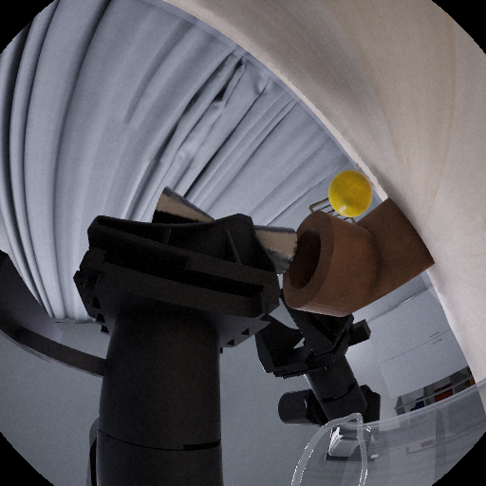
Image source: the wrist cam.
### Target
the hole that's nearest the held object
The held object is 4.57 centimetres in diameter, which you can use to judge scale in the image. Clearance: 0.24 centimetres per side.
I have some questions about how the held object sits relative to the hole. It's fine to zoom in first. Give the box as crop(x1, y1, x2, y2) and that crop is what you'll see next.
crop(120, 120, 410, 410)
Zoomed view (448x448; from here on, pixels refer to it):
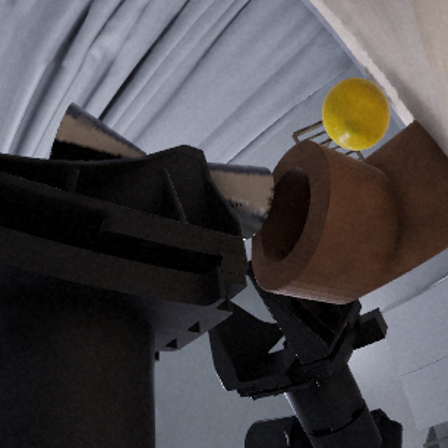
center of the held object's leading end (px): [252, 203]
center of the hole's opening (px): [283, 214]
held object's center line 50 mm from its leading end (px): [174, 176]
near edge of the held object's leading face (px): [271, 209]
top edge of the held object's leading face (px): [263, 166]
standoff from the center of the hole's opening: 8.2 mm
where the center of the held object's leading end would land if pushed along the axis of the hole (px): [264, 206]
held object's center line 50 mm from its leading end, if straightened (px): [170, 179]

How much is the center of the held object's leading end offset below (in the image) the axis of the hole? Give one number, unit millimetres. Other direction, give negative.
-0.9

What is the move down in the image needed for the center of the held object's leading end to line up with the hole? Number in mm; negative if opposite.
0.9

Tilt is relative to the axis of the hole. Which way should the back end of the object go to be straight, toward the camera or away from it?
Away from the camera, by 9°.

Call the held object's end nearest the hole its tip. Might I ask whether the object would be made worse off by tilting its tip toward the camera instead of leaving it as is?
No

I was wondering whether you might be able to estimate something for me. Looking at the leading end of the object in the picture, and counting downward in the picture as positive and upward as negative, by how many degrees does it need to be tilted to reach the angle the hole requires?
-2°

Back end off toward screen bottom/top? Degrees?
Toward screen top, 2°

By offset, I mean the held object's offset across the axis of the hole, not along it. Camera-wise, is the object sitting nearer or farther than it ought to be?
farther
